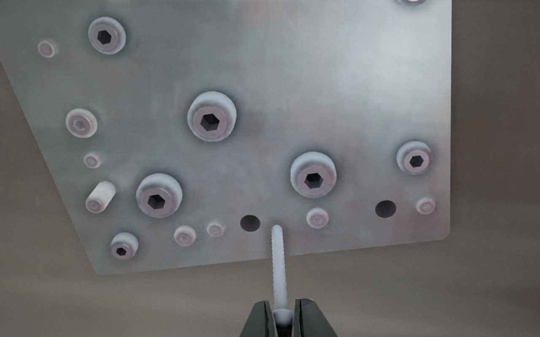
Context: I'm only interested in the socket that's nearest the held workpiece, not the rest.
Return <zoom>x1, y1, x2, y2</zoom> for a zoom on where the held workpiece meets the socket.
<zoom>220, 190, 340, 310</zoom>
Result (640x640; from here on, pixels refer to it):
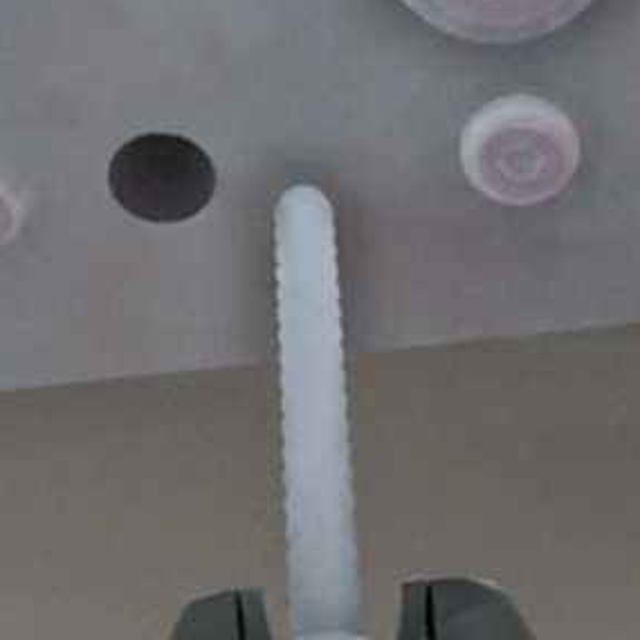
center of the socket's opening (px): (161, 178)
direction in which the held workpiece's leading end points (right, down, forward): [-0.02, -0.44, 0.90]
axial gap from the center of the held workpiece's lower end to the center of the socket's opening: 2.0 mm
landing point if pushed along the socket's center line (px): (304, 185)
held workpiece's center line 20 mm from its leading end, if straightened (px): (293, 441)
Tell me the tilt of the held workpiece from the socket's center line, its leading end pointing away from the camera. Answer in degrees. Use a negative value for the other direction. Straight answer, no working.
1
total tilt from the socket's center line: 3°
